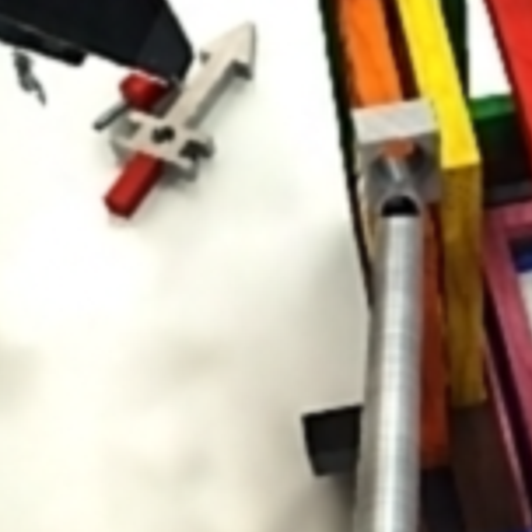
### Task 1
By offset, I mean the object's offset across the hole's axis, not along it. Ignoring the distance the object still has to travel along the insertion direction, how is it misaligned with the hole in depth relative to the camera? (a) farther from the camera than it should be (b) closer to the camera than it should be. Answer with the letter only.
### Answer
a
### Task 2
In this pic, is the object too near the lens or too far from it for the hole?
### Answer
Too far
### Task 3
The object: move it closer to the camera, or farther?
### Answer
Closer
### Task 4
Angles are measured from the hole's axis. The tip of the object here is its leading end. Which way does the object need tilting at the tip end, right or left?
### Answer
Left
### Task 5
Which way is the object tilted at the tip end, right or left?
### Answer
Right
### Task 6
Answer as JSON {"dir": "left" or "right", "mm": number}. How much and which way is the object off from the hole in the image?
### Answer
{"dir": "left", "mm": 1.0}
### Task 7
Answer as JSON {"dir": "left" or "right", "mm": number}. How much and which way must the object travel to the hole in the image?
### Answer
{"dir": "right", "mm": 1.0}
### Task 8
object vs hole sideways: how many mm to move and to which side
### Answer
1.0 mm, right
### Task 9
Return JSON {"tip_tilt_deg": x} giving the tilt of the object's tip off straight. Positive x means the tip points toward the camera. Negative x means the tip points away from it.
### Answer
{"tip_tilt_deg": -16}
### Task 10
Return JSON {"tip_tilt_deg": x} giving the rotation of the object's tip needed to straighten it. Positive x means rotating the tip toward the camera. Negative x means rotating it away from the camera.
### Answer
{"tip_tilt_deg": 16}
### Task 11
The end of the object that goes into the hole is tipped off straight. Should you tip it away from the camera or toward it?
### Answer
toward
